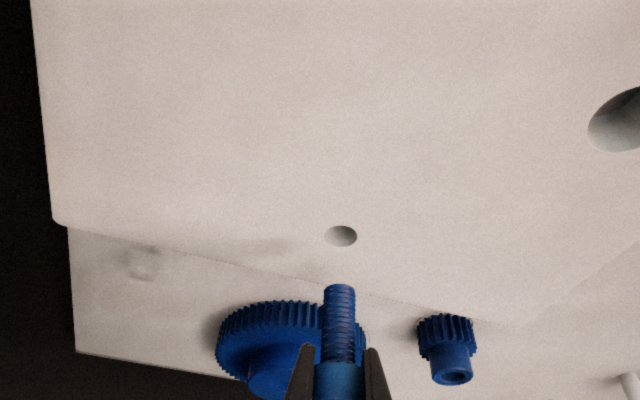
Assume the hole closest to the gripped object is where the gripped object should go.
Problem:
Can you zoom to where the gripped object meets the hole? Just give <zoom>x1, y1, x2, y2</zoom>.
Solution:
<zoom>230, 90, 520, 380</zoom>
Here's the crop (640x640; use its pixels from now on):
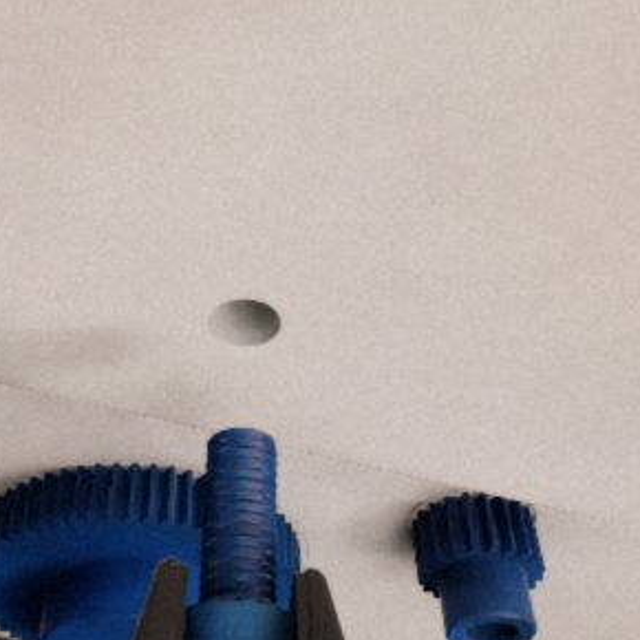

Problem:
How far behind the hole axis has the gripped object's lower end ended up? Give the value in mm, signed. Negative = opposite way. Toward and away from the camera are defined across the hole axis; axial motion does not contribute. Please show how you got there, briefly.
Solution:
Leading end at (242, 445), hole at (243, 324)
Gap along the axis ≈ 16.5 mm
Pushed straight in, it lands at (242, 333)
Its miss has a component of 9.5 px away from the viewer
Scale that way ≈ 5.18 px/mm
Offset = 9.5 / 5.18 = 1.8 mm
=> 1.8

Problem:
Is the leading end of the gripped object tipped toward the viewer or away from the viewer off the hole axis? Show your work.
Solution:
Leading end at (242, 445)
20 mm back along its center line: (237, 621)
If it were straight, that would be at (241, 615)
The difference has a component of 6.6 px away from the viewer
At about 4.41 px/mm, that's 6.6 / 4.41 = 1.5 mm
Its back end leans asin(1.5 / 20) = 4° that way, so its leading end points toward the viewer
=> toward

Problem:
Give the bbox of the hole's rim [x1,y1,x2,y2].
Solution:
[207, 300, 279, 347]

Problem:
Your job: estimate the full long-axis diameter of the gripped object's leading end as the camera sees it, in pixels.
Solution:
71

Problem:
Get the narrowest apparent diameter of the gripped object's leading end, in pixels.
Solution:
35

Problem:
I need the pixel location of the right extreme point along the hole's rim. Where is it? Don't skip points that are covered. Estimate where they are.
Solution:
(280, 324)

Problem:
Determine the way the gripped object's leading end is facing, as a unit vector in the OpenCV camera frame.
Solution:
[0.05, -0.76, 0.65]
